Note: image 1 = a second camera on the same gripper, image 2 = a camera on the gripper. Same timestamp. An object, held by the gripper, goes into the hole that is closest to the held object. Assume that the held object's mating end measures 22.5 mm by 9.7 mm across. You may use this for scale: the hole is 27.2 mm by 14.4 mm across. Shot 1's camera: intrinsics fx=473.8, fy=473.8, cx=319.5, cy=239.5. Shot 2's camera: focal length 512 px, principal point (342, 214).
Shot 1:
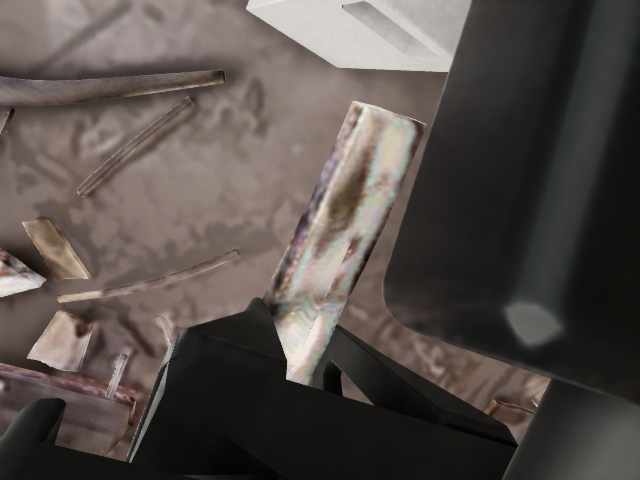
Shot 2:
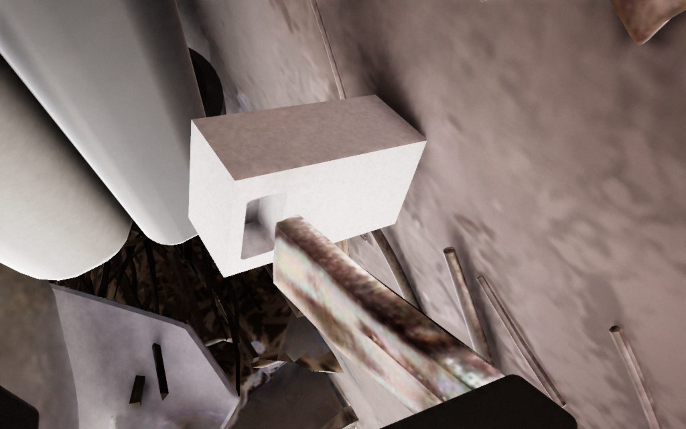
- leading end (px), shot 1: (392, 110)
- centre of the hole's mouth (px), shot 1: (389, 31)
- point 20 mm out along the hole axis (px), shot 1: (357, 101)
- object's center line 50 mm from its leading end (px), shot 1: (324, 264)
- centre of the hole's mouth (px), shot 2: (263, 226)
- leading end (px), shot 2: (283, 246)
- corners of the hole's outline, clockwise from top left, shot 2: (247, 200), (288, 190), (277, 249), (239, 260)
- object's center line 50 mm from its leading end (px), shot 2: (411, 356)
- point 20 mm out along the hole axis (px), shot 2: (293, 269)
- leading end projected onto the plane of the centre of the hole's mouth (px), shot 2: (256, 208)
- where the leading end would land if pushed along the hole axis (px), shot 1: (421, 49)
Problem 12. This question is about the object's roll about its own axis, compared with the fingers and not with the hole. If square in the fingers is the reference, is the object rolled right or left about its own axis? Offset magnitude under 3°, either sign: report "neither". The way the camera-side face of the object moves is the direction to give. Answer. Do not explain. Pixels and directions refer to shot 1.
right
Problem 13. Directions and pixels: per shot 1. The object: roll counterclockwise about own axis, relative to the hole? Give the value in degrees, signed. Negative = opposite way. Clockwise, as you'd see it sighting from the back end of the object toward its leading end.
-1
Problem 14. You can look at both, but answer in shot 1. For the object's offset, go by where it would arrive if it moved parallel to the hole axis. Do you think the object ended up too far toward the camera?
No
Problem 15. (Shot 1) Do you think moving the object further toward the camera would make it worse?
No
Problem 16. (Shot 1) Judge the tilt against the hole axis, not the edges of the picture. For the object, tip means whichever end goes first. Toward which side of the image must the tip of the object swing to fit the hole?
Right
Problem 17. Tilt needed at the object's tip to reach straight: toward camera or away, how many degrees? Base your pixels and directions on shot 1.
Away, 11°
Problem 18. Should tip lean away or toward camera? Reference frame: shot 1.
away
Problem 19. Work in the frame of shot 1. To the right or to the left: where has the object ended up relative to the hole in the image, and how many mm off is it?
To the right, 9.7 mm
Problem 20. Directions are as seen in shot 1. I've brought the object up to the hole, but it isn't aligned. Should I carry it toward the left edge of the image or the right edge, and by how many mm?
The left edge, 9.7 mm
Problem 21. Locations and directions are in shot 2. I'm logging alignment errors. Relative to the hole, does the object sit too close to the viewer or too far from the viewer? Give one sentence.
It sits too close to the viewer.
